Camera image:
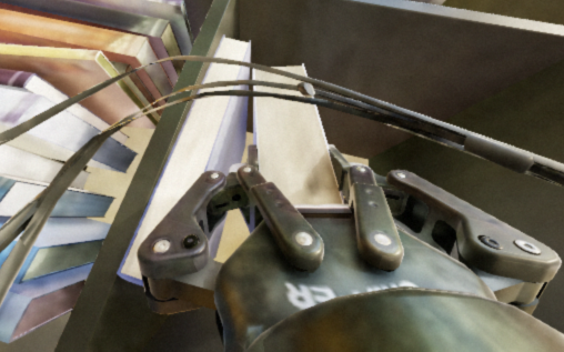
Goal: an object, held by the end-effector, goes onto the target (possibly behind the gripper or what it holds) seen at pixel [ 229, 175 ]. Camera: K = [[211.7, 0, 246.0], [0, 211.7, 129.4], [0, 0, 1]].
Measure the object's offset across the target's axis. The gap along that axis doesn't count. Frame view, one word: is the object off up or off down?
down
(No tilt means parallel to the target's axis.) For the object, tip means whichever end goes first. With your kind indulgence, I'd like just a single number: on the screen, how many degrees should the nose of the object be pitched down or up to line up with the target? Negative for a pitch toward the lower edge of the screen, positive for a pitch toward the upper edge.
+15°
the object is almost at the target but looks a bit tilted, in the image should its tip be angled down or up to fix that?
its tip should be angled up.
